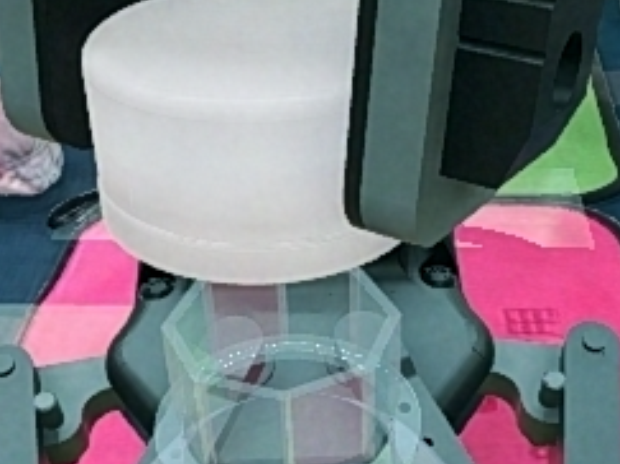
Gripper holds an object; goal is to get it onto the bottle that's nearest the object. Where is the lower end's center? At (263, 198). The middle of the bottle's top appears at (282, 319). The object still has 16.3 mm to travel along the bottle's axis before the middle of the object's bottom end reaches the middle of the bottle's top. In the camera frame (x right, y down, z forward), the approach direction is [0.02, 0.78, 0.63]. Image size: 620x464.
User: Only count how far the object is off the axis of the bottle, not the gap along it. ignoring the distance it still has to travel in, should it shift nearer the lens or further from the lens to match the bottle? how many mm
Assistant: further from the lens, 1.2 mm
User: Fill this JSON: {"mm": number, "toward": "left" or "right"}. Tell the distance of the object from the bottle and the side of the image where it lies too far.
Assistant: {"mm": 1.0, "toward": "left"}
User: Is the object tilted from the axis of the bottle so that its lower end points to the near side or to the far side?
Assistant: Near side
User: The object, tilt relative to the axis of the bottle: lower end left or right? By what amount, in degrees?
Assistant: Left, 1.3°
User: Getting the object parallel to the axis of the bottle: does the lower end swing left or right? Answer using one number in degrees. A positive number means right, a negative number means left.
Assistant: 1.3
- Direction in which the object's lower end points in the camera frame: [0.00, 0.80, 0.59]
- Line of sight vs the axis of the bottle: 52.8°
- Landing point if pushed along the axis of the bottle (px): (273, 326)
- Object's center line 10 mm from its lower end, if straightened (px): (257, 107)
